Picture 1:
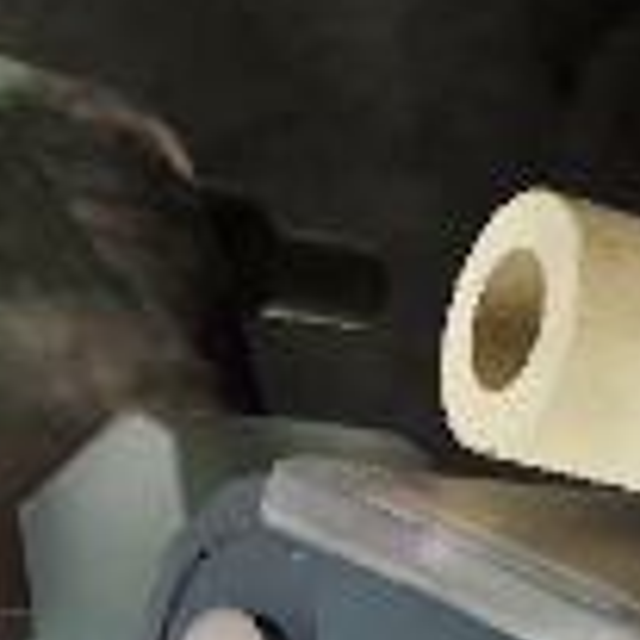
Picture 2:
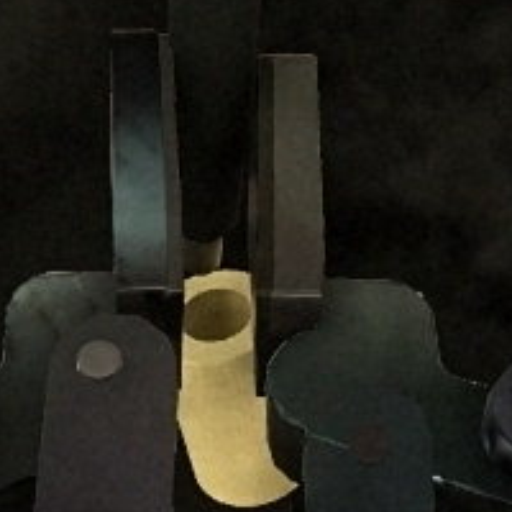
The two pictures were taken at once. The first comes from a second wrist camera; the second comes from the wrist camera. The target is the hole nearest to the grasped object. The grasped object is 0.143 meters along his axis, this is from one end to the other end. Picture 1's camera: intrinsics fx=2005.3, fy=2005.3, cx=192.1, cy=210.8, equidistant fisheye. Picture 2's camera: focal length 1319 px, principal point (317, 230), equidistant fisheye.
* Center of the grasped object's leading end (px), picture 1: (358, 285)
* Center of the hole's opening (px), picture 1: (506, 319)
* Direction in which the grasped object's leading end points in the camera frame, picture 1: [0.76, 0.15, 0.63]
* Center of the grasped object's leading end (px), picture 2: (200, 257)
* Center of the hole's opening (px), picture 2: (215, 314)
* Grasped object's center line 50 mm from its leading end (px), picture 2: (212, 36)
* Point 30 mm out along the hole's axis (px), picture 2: (176, 157)
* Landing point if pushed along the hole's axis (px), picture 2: (215, 317)
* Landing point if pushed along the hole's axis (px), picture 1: (507, 325)
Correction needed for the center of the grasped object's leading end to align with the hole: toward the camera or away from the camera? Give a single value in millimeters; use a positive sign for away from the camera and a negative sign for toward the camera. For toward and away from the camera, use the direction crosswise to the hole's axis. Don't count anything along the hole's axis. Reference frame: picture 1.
+0.4
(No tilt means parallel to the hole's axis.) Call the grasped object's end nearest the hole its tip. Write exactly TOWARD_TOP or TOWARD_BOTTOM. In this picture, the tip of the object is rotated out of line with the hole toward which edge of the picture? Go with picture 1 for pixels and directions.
TOWARD_TOP
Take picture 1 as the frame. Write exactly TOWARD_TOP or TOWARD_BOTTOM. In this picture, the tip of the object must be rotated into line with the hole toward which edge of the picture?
TOWARD_BOTTOM
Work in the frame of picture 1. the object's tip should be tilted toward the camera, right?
yes
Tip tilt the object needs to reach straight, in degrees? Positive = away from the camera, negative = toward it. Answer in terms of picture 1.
-22°
